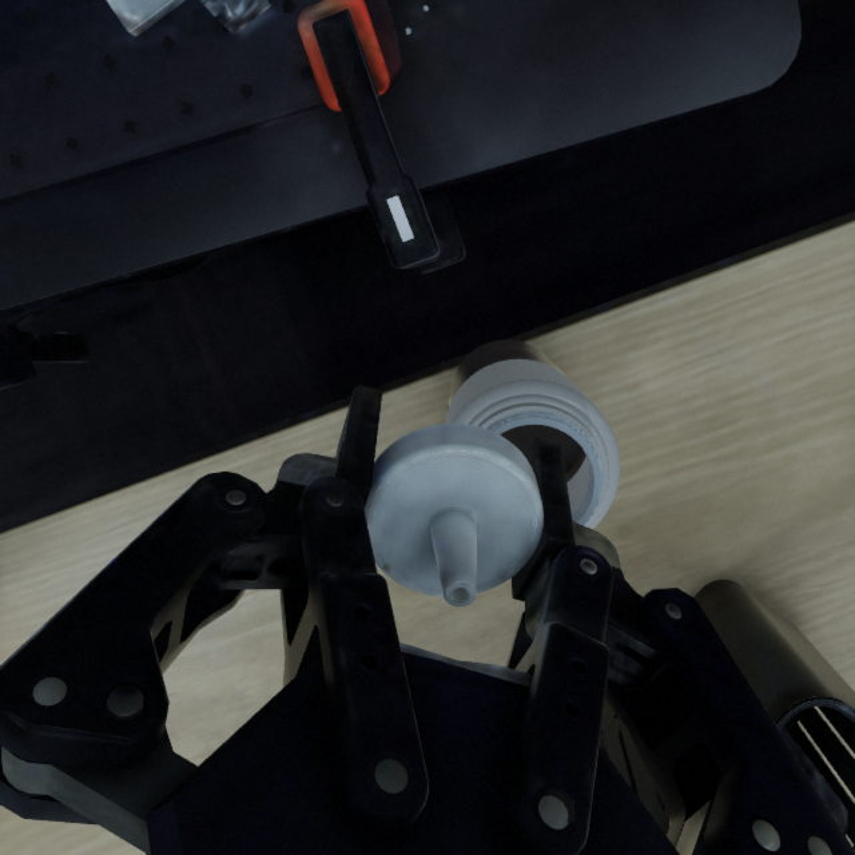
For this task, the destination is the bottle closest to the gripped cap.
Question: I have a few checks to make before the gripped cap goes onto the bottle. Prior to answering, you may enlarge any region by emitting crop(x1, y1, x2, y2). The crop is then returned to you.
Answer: crop(170, 240, 650, 720)
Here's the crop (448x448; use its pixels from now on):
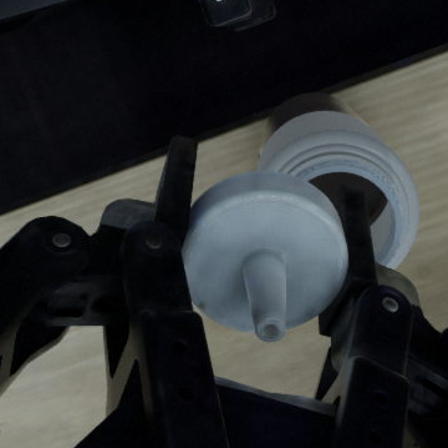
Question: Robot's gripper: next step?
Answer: Tilt the gripped cap's tail end 3° to the left and 16° toward the viewer, pivoting on its leading end. Shift the gripped cap 20.1 mm to the right and 3.3 mm away from the viewer. Then push it straight on.
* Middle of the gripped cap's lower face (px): (261, 243)
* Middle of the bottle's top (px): (338, 227)
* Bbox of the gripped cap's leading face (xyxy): [180, 170, 343, 308]
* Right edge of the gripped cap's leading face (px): (342, 232)
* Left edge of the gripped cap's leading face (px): (180, 253)
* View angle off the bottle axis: 16°
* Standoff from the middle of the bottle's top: 19.2 mm
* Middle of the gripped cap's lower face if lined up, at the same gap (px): (345, 247)
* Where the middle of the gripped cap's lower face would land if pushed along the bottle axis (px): (263, 222)
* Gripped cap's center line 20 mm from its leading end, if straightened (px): (259, 269)
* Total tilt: 16°
